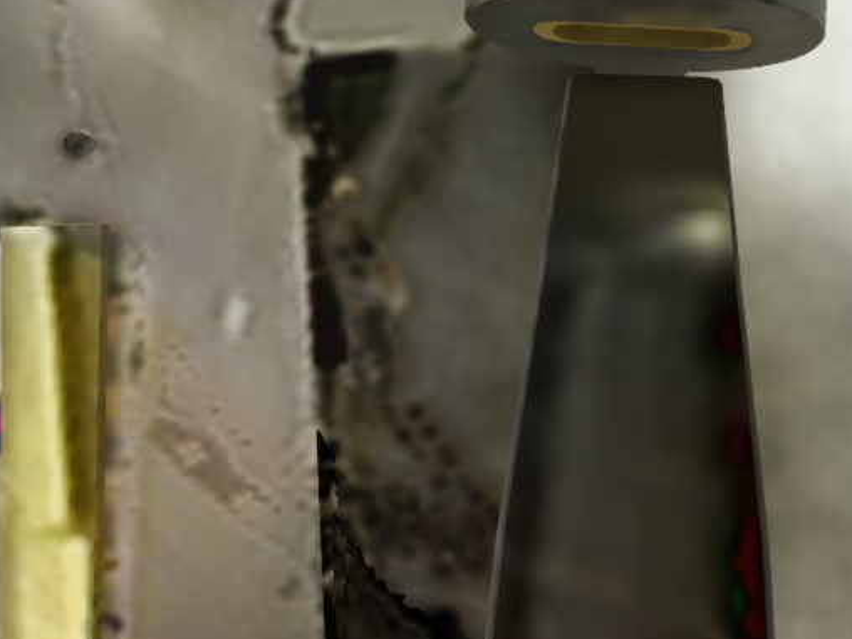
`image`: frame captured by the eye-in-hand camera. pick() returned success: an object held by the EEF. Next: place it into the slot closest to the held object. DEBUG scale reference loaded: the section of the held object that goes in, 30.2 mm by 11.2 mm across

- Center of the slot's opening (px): (641,36)
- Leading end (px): (644,84)
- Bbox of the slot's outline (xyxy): [551, 24, 732, 48]
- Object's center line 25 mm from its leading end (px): (640,220)
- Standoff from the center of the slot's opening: 7.9 mm
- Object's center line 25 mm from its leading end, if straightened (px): (636,223)
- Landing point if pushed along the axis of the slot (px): (647,42)
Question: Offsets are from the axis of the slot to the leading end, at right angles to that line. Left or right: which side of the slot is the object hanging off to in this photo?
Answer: right
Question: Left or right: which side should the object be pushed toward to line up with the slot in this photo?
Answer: left
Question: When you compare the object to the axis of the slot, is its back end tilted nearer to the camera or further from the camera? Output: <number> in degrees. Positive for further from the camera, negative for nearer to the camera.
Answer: -9
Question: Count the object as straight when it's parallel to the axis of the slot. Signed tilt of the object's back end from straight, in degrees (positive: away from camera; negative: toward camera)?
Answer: -9°
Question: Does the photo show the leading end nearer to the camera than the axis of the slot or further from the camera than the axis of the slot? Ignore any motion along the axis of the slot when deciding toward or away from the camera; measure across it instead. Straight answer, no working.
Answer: Further
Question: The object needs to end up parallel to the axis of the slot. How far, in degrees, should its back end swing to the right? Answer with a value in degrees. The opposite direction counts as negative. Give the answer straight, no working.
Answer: -2
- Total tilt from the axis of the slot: 9°
